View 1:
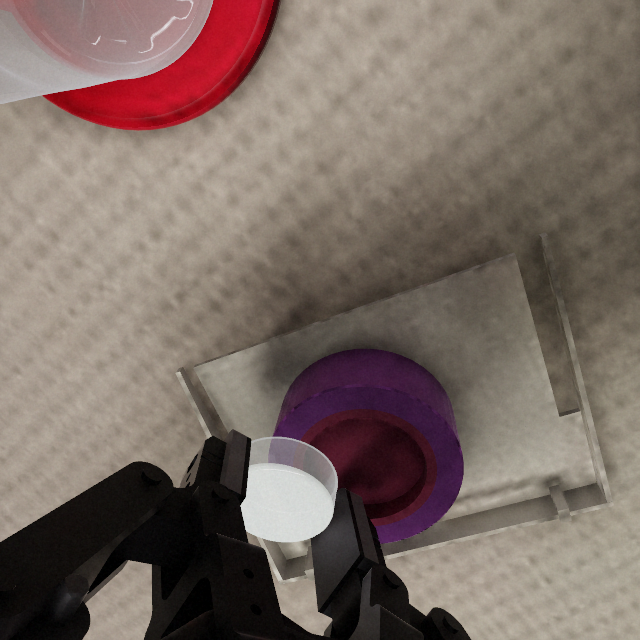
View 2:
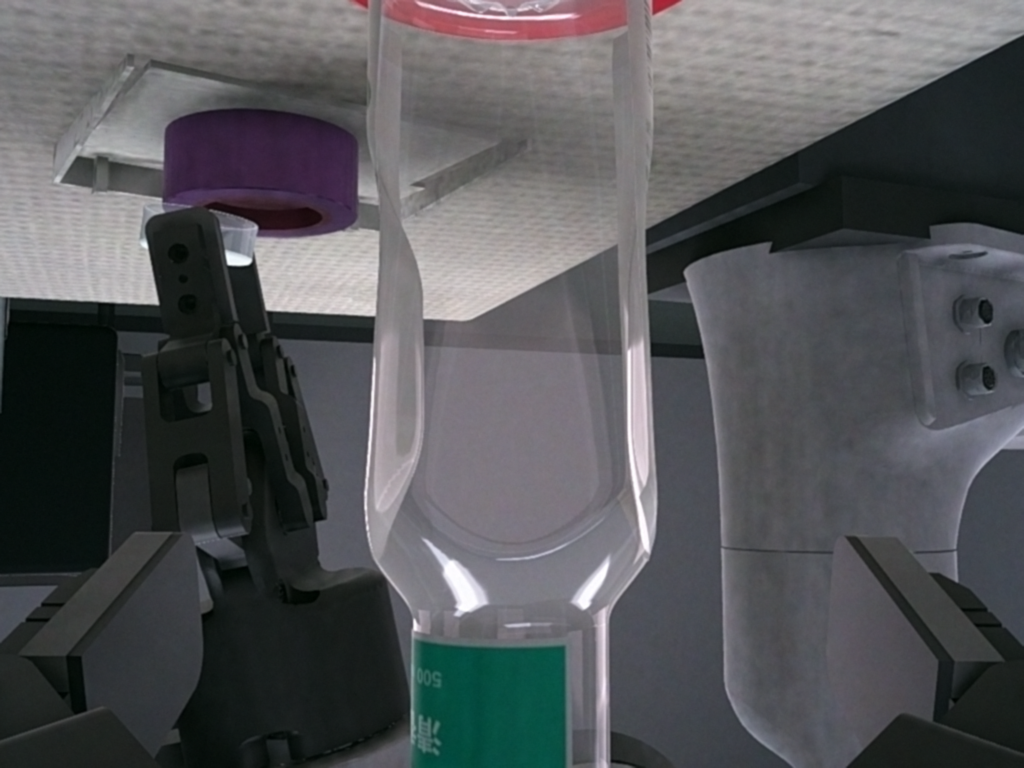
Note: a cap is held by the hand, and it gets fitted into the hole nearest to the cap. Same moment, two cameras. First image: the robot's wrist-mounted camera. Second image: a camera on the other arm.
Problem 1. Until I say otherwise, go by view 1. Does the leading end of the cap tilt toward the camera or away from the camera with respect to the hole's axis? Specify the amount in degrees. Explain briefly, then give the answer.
If it were straight, the cap would be seen about 39° from end-on
It's seen about 49° from end-on
Its rear end leans 49 - 39 = 10° away from the camera, so its leading end points toward the camera
Answer: 10° toward
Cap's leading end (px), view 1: [283, 476]
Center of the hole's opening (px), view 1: [364, 470]
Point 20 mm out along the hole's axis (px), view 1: [362, 510]
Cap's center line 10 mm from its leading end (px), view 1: [278, 500]
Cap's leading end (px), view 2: [201, 216]
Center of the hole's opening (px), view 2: [261, 215]
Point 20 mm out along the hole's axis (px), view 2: [260, 270]
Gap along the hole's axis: 6.6 mm
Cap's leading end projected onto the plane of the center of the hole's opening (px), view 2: [202, 197]
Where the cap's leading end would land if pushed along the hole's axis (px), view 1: [286, 464]
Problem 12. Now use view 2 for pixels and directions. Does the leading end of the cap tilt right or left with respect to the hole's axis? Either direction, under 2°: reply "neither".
Right
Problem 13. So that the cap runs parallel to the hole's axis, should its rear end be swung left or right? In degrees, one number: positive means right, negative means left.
+7
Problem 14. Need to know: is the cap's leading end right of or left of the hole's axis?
Left
